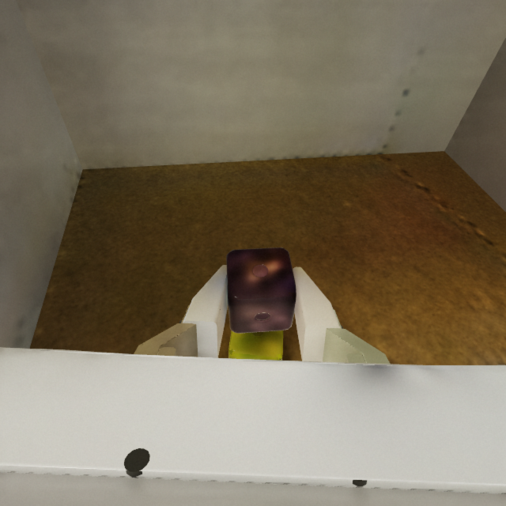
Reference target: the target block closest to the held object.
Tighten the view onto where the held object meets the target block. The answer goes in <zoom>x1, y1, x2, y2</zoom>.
<zoom>190, 230, 340, 380</zoom>
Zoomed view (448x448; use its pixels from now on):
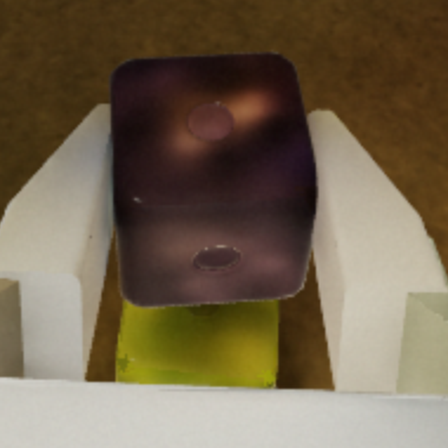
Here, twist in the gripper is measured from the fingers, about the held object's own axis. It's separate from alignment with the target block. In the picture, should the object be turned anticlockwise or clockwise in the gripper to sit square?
clockwise
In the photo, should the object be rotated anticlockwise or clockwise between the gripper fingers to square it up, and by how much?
It should be rotated 7° clockwise between the fingers.
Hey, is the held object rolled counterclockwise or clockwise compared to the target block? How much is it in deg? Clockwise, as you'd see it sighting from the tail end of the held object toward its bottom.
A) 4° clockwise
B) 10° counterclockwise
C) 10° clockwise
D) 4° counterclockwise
B
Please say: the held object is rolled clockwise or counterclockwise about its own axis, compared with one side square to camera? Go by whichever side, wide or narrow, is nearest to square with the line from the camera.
counterclockwise
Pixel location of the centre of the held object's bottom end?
[205, 231]
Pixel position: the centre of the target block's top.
[200, 299]
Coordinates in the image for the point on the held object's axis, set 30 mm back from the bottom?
[209, 140]
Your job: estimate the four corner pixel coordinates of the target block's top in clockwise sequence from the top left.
[136, 228], [276, 241], [272, 377], [116, 362]
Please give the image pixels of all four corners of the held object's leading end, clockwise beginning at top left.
[117, 167], [277, 158], [302, 301], [123, 313]
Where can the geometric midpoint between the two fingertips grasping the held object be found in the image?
[214, 144]
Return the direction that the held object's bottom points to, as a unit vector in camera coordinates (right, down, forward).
[-0.01, 0.67, 0.74]
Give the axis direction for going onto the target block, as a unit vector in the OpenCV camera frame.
[-0.03, 0.66, 0.75]
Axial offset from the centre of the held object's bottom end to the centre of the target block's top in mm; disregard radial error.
28.0 mm
